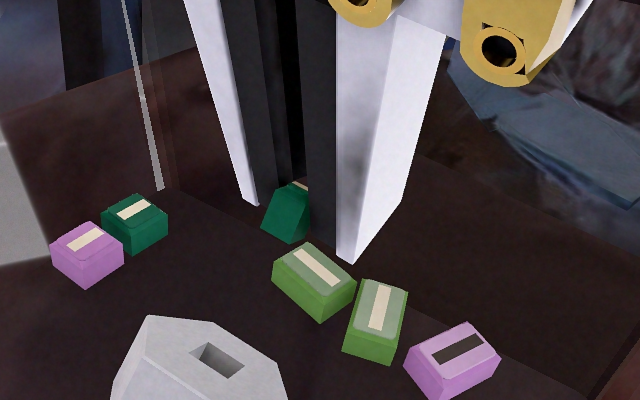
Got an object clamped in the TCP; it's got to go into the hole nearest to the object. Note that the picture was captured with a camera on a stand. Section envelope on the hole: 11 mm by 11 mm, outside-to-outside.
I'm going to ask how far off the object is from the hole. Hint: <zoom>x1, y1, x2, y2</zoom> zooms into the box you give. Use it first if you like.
<zoom>120, 90, 430, 400</zoom>
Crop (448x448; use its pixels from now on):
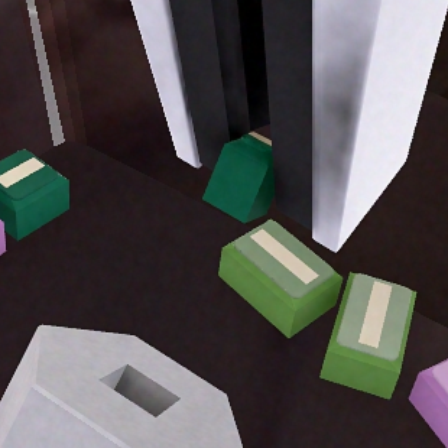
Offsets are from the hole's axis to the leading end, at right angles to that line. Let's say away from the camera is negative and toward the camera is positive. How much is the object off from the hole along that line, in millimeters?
+1.7 mm
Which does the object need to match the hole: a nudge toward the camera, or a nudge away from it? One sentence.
It needs a nudge away from the camera.
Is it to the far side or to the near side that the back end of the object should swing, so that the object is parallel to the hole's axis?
Far side
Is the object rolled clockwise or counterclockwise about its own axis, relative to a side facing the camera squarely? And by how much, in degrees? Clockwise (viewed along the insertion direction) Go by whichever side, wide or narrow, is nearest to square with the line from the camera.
20 degrees clockwise
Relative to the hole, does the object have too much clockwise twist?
Yes.
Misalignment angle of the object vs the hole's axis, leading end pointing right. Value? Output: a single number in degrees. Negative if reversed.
5
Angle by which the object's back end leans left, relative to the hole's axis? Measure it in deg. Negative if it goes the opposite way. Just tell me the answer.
5
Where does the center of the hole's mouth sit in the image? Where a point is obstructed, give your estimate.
(141, 389)
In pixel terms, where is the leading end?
(234, 206)
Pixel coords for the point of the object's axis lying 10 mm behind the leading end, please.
(258, 149)
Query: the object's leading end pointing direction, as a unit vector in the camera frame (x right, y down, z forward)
[-0.38, 0.89, 0.27]
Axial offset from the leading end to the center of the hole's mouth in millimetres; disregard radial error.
34.1 mm
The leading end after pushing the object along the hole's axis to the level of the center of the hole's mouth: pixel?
(137, 392)
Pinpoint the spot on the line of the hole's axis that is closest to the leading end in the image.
(237, 206)
